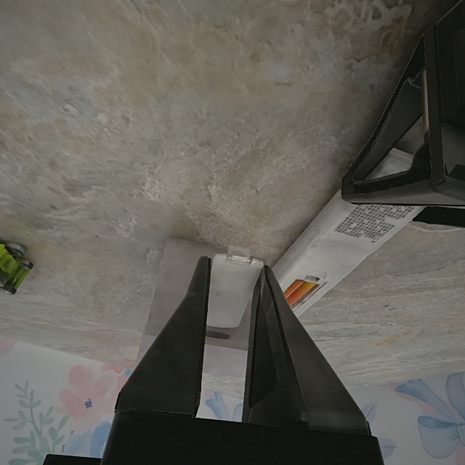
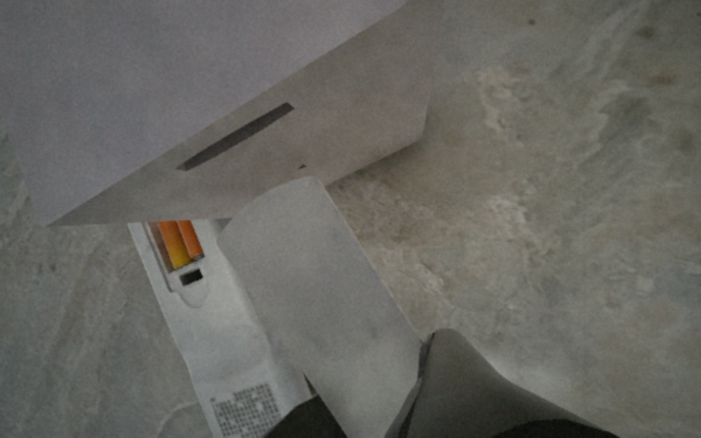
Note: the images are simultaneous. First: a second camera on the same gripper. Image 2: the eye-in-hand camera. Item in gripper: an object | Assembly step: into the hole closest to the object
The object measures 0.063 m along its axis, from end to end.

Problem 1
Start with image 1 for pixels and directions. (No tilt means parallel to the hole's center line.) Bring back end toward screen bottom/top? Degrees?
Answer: Toward screen bottom, 9°

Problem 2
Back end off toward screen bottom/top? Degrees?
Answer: Toward screen top, 9°

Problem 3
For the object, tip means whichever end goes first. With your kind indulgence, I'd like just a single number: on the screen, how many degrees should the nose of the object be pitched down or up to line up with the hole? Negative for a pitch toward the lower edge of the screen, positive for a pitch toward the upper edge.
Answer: +9°

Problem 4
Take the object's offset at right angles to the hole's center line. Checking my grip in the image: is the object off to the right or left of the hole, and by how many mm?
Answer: Right, 1 mm

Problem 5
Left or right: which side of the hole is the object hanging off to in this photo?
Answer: right

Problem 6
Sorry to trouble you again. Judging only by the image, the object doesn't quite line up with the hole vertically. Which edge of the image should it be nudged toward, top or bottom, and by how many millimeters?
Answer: Bottom, 1 mm

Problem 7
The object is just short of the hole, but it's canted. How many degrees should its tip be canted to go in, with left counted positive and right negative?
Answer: +7°

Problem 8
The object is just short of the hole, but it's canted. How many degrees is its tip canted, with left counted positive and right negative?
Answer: -7°
